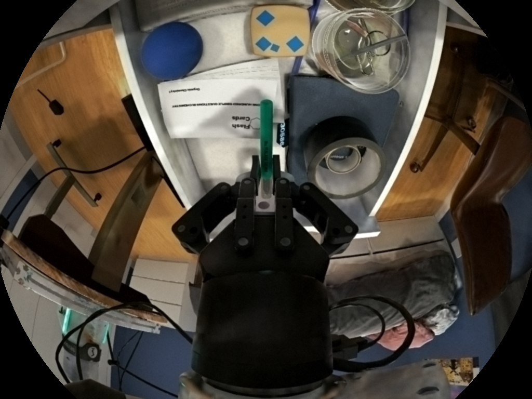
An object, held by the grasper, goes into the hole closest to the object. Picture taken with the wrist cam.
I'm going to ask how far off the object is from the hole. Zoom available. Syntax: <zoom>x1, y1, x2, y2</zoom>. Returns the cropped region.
<zoom>200, 140, 300, 240</zoom>
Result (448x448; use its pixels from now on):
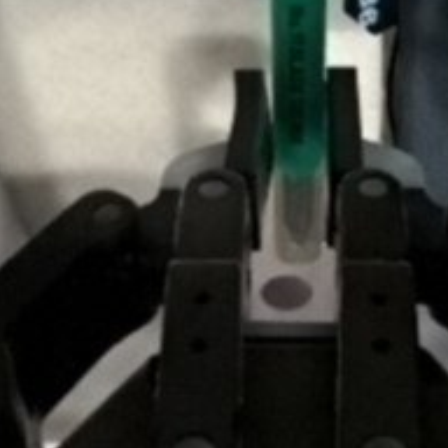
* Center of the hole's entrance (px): [286, 292]
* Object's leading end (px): [298, 260]
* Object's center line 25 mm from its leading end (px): [298, 207]
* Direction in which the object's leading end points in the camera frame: [0.00, 0.55, 0.84]
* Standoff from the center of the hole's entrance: 18.9 mm
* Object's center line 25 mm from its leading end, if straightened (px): [298, 197]
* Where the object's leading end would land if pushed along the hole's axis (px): [298, 301]

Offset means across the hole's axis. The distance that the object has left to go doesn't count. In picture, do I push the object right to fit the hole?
No

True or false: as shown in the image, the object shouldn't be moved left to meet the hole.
False

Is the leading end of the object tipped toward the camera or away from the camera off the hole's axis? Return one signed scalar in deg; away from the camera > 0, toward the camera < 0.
8

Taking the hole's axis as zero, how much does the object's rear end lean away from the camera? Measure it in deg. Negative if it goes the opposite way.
-8

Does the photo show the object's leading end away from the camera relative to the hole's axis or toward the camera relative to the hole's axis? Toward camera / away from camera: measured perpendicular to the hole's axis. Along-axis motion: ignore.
Toward

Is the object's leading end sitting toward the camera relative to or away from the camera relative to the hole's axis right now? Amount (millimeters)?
3.4 mm toward

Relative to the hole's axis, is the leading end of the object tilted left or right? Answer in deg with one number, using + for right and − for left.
0
